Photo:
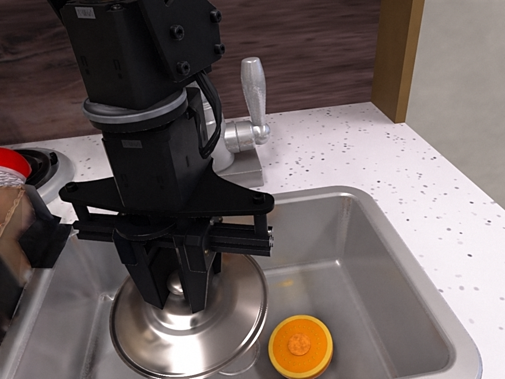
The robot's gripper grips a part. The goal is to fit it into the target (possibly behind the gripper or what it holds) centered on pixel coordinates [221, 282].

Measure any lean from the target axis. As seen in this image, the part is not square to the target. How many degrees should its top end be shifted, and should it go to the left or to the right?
3.9 degrees, to the right
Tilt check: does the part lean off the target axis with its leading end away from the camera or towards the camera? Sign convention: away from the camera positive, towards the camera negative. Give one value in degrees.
+7.8
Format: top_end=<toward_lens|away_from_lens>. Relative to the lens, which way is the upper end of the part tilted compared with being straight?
top_end=toward_lens
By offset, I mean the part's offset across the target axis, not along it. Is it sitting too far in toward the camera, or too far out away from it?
Too far in toward the camera
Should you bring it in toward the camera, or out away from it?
Out away from it
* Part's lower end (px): [190, 302]
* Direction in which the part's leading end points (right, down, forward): [0.10, 0.73, 0.67]
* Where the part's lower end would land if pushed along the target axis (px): [192, 313]
